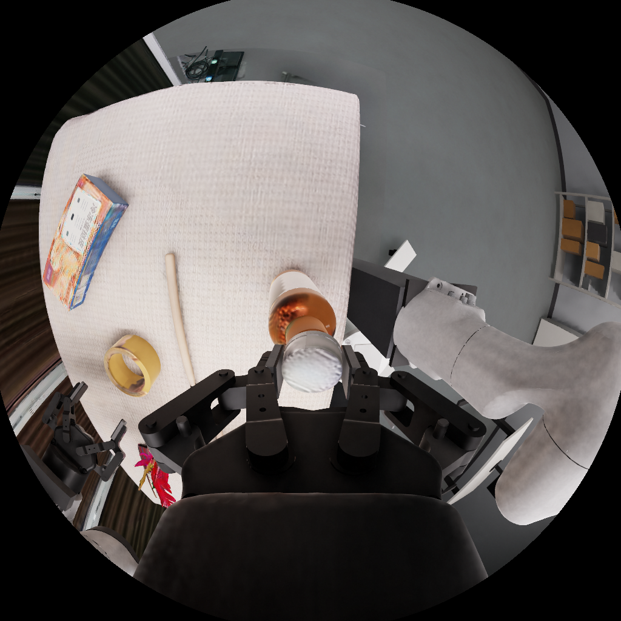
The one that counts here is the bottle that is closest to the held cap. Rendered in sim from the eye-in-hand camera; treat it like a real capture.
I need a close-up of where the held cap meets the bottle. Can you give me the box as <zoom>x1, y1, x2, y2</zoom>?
<zoom>260, 300, 360, 400</zoom>
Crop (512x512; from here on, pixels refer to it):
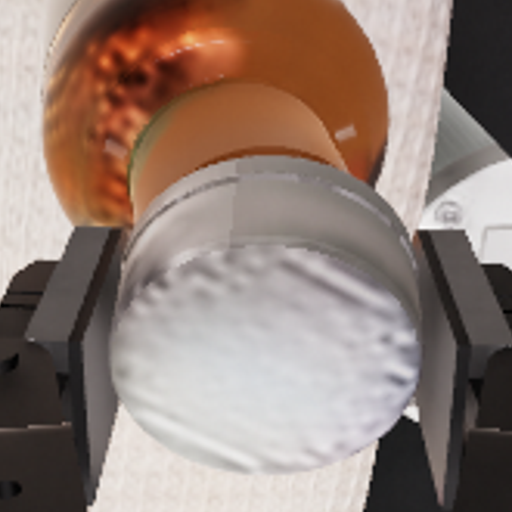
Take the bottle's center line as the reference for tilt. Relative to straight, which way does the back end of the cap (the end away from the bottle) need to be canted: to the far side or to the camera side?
Camera side
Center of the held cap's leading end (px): (269,281)
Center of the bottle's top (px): (258,254)
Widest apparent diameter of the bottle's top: 235 px
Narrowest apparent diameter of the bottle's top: 200 px
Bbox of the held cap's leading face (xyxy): [122, 154, 417, 390]
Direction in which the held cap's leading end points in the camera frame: [0.01, -0.43, 0.90]
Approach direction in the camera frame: [-0.19, -0.33, 0.93]
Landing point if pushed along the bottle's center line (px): (258,254)
